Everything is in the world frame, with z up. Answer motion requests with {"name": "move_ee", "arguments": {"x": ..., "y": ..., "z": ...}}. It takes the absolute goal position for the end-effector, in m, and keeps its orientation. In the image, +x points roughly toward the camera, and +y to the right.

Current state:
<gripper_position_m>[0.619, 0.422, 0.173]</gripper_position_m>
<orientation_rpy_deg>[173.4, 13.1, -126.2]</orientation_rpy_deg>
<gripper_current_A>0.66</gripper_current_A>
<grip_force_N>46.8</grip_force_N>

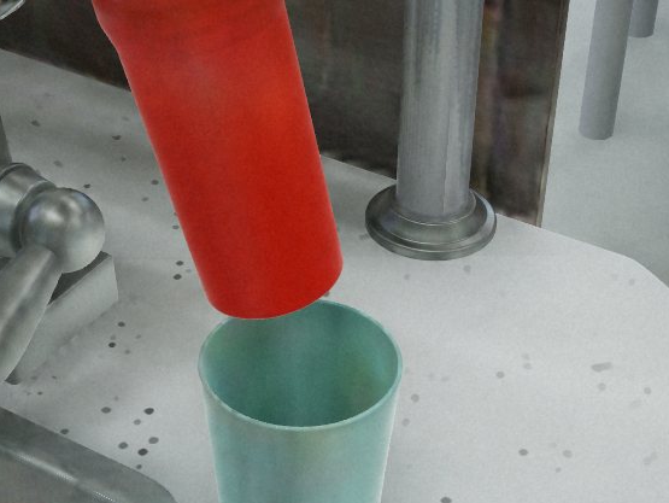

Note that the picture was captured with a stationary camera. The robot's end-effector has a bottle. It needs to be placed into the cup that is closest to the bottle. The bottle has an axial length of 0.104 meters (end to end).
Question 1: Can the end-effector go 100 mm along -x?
{"name": "move_ee", "arguments": {"x": 0.519, "y": 0.422, "z": 0.173}}
